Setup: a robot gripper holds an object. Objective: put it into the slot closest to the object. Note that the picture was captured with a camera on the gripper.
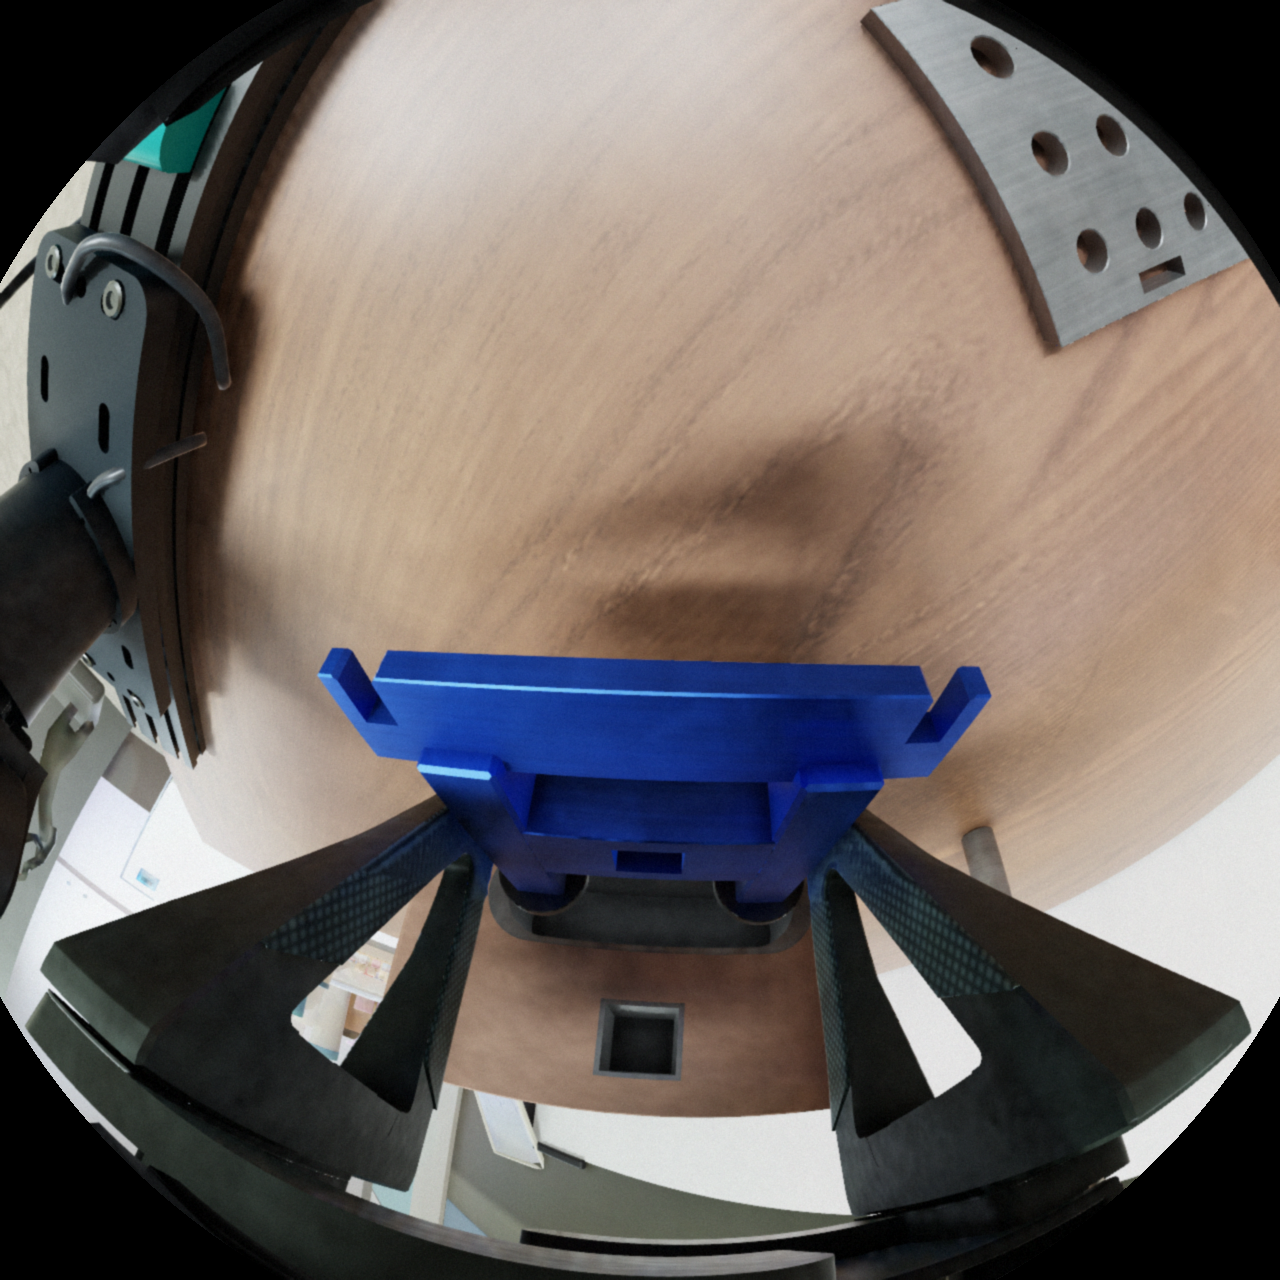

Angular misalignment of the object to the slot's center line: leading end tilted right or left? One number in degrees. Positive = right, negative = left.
0
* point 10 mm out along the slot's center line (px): (649, 889)
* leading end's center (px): (650, 881)
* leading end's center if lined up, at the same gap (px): (649, 884)
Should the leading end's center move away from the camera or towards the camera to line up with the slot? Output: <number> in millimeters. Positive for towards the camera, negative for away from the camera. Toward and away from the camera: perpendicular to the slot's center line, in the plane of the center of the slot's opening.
+1
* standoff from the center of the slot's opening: 14 mm
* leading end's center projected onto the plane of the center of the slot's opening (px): (651, 899)
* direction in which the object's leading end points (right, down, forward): [0.02, 0.68, 0.73]
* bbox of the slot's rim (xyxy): [508, 854, 793, 947]
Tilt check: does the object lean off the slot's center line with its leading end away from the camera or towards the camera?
away
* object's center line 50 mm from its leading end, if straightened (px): (648, 770)
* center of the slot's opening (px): (650, 901)
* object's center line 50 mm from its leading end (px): (649, 795)
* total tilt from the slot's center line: 5 deg
